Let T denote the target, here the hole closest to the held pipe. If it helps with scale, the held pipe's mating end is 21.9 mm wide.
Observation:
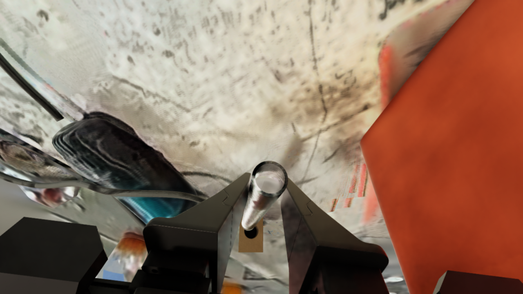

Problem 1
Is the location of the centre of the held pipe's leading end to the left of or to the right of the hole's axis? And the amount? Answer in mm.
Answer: Left, 5.5 mm
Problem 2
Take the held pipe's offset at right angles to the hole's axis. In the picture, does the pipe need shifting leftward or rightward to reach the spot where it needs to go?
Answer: It needs shifting rightward.
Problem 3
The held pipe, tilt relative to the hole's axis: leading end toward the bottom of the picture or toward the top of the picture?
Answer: Down
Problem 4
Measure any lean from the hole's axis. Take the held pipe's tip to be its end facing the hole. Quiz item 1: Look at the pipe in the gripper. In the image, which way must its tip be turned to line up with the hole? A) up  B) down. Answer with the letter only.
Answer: A
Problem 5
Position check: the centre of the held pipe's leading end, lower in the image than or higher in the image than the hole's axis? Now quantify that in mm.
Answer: Higher, 10.8 mm
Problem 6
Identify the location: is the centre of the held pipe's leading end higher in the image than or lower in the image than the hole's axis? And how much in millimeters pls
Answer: Higher, 10.8 mm
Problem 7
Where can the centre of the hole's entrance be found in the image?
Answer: [251, 230]
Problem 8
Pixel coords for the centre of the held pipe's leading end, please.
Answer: [248, 223]
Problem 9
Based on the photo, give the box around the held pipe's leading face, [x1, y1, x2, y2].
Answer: [241, 216, 255, 230]
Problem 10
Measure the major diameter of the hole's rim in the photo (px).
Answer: 15 px
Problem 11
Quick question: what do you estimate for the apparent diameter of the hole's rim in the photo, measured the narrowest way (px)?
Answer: 14 px
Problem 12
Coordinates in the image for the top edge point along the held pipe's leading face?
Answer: [248, 216]
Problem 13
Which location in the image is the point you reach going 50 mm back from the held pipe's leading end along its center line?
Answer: [250, 219]
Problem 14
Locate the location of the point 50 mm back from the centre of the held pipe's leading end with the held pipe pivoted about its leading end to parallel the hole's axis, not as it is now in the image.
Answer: [249, 220]
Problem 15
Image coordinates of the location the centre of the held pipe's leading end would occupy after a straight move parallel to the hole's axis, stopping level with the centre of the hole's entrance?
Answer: [248, 223]
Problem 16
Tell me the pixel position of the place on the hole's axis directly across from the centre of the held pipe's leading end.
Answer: [251, 230]
